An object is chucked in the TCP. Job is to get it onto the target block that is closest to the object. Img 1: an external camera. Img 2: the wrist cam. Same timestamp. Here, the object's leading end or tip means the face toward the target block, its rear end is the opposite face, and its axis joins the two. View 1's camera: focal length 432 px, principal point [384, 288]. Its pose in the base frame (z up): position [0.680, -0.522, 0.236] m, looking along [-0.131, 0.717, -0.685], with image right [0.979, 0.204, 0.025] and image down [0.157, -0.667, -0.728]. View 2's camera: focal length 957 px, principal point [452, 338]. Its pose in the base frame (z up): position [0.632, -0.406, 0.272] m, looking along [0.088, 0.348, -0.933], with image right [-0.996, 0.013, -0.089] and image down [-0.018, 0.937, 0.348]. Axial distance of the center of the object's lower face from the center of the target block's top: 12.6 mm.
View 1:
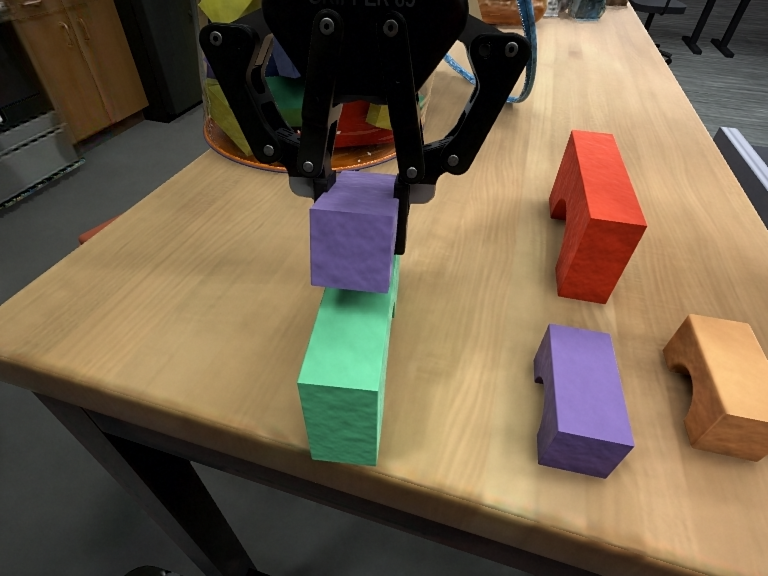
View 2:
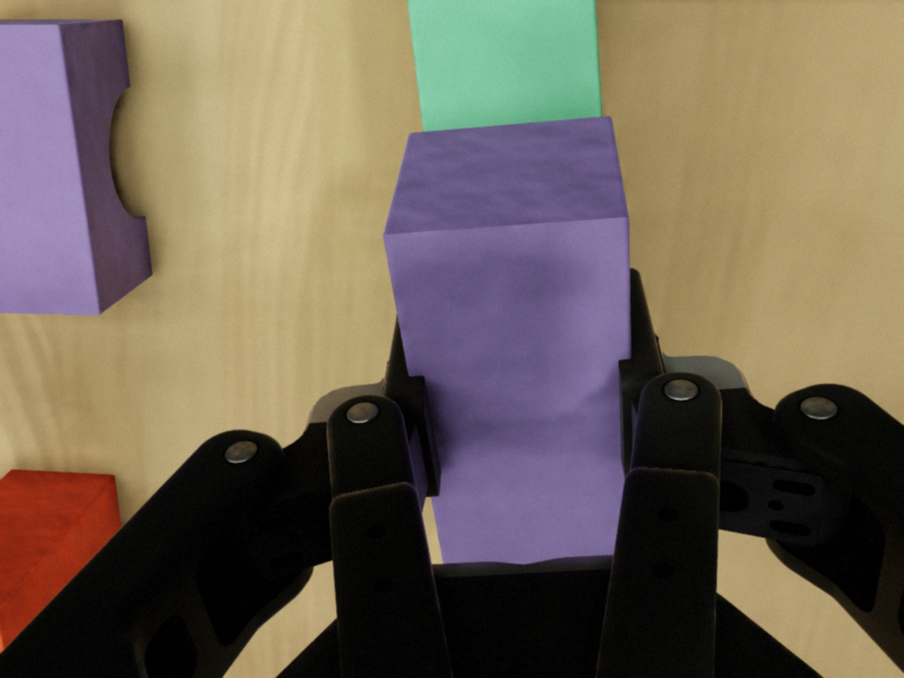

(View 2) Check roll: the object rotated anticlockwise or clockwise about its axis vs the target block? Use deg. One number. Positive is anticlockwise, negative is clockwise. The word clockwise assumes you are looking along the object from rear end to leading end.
-1

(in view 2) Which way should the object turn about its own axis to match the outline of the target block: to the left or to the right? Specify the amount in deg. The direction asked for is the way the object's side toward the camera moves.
Left, 1 degree

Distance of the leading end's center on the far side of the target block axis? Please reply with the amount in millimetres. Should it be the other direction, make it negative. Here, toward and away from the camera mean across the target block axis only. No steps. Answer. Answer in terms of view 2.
0

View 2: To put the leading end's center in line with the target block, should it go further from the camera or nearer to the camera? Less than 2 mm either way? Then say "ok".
ok

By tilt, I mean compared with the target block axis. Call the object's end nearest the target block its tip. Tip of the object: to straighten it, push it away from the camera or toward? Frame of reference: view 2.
Away

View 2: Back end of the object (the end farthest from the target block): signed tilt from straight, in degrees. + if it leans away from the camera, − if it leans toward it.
15°
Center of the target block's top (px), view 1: [361, 275]
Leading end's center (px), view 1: [361, 257]
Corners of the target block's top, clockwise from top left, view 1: [350, 201], [403, 206], [379, 391], [295, 383]
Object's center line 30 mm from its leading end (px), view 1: [363, 204]
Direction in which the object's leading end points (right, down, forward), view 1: [-0.06, 0.88, 0.47]
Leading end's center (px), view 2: [524, 297]
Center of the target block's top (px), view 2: [525, 278]
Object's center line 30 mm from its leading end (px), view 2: [523, 390]
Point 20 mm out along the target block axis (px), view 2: [523, 308]
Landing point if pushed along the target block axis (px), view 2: [525, 279]
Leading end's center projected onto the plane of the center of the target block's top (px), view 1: [361, 275]

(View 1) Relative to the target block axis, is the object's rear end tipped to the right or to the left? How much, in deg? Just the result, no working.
Right, 3 degrees

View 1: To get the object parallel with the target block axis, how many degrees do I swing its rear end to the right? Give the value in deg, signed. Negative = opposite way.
-3
